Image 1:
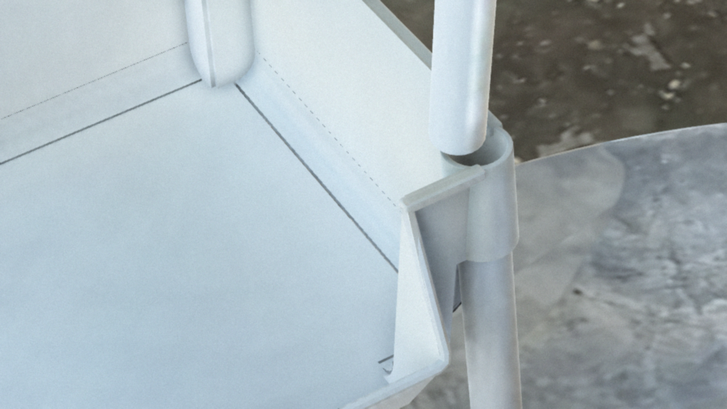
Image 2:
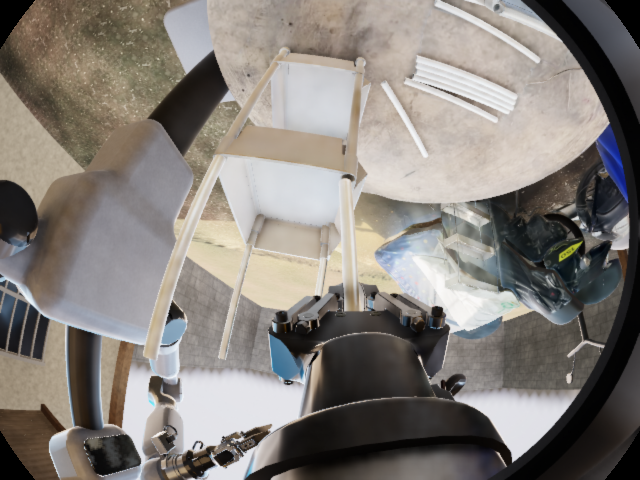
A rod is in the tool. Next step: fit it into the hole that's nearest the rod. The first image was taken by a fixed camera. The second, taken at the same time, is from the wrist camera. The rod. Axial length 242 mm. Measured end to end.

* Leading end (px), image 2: (345, 182)
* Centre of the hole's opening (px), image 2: (348, 178)
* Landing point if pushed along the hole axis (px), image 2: (345, 179)
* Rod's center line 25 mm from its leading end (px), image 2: (346, 200)
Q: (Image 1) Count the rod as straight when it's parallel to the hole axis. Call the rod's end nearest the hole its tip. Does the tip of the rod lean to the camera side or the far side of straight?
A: It leans to the far side, by 6°.
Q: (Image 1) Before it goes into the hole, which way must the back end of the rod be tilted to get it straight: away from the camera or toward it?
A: The back end must be tilted 6° away from the camera.
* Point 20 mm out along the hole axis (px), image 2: (346, 192)
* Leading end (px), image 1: (457, 134)
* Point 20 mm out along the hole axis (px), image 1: (471, 83)
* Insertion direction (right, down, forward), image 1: [0.09, 0.73, 0.67]
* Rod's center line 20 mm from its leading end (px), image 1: (460, 78)
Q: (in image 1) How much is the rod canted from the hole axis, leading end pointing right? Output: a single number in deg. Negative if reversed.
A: -6
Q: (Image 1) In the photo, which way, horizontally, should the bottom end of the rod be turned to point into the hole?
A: Right
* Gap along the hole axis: 4 mm
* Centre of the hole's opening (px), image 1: (476, 145)
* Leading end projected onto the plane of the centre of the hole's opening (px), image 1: (458, 145)
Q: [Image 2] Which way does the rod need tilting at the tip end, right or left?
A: Right
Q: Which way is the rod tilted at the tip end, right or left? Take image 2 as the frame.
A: Left
